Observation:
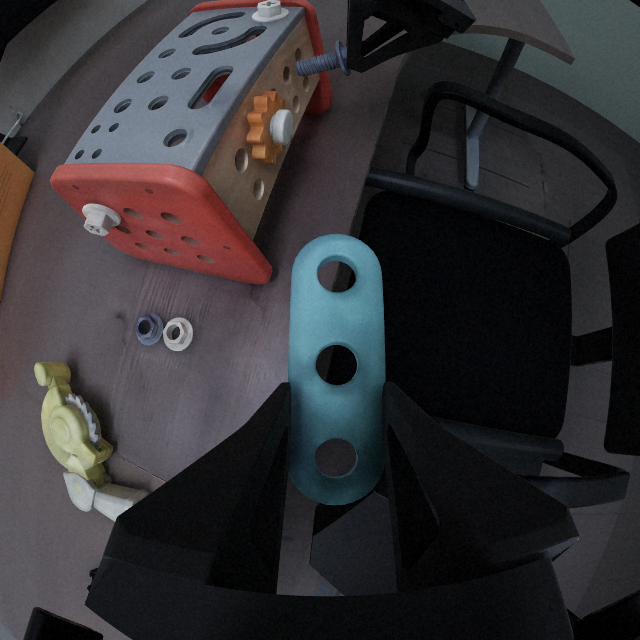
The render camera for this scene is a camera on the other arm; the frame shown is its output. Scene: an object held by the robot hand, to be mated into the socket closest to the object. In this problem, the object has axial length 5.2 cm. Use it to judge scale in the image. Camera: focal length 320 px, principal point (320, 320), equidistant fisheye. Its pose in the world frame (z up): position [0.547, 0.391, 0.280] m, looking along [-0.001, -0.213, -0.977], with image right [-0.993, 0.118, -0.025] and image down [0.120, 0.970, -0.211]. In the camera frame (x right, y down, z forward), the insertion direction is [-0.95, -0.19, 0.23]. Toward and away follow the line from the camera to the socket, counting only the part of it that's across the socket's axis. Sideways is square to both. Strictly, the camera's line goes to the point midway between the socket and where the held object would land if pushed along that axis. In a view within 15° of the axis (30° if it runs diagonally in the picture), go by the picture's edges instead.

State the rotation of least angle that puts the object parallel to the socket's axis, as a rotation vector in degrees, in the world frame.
[-5, -9, -9]
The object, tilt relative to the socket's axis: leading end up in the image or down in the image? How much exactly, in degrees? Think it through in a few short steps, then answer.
Leading end at (297, 69)
30 mm back along its center line: (331, 60)
If it were straight, that would be at (332, 68)
The difference has a component of 7.7 px up in the image
At about 1.1 px/mm, that's 7.7 / 1.1 = 7.0 mm
Its rear end leans asin(7.0 / 30) = 13° that way, so its leading end points down in the image
Answer: down, 13°
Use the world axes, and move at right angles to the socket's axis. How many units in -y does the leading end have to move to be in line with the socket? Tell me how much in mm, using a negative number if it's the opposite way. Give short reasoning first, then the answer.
Move down in the image ≈ 5.3 mm, along [0.06, 0.54, -0.84]
Move away from the camera ≈ -3.8 mm, along [-0.38, -0.76, -0.52]
y: 5.3 × 0.54 + -3.8 × -0.76 = 5.8 mm
Answer: -5.8
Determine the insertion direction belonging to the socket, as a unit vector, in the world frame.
[0.92, -0.35, -0.16]
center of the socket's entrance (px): (287, 75)
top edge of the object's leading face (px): (295, 61)
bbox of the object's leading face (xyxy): [294, 61, 301, 76]
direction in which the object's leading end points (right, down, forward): [-0.93, 0.01, 0.36]
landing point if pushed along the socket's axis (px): (288, 69)
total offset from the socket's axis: 6.5 mm
